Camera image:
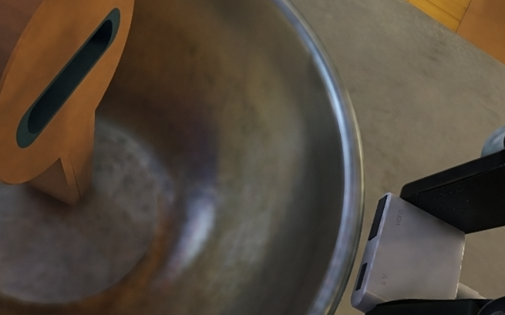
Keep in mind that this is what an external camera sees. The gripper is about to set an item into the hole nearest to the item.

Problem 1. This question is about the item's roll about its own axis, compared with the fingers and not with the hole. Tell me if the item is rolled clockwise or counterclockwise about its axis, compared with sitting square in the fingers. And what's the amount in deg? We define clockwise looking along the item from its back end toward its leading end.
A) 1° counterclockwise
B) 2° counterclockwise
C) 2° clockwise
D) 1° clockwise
C

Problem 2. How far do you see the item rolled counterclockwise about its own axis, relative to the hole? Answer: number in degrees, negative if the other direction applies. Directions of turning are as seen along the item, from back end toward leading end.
-1

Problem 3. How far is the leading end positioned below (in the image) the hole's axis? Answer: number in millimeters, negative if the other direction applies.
5

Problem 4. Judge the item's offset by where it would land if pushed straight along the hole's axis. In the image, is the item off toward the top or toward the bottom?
Bottom

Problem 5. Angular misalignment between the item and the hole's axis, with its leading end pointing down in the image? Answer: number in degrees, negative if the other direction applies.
0

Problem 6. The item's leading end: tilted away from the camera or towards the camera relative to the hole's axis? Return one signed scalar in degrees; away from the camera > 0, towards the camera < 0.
1

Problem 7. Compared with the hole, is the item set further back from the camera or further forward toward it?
Further back

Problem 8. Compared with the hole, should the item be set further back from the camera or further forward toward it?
Further forward
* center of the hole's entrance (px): (73, 74)
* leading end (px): (368, 244)
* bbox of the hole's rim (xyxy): [27, 20, 112, 134]
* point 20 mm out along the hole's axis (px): (140, 108)
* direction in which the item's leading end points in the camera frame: [-0.90, -0.44, -0.01]
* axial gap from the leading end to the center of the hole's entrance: 94 mm
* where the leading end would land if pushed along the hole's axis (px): (72, 95)
